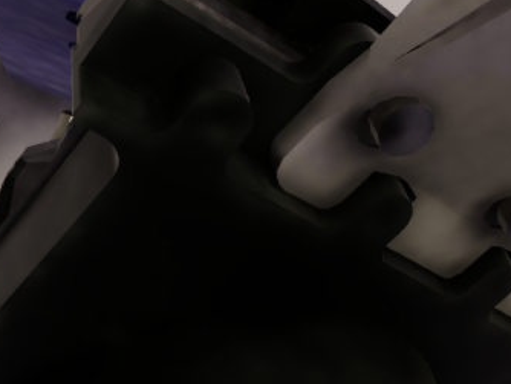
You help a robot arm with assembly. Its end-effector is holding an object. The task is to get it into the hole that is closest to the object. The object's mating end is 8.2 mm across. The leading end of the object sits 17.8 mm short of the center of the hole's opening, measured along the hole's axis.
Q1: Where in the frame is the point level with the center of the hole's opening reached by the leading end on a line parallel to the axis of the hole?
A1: x=98, y=53
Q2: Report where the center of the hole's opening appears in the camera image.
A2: x=88, y=52
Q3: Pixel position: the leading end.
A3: x=73, y=114
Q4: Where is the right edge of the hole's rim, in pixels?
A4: x=108, y=61
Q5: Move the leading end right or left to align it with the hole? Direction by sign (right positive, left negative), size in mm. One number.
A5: -2.7
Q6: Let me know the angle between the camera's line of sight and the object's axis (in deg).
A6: 77°
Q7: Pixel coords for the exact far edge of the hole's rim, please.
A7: x=86, y=57
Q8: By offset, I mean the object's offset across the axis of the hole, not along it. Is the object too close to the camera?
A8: Yes.
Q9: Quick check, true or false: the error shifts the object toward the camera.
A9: True
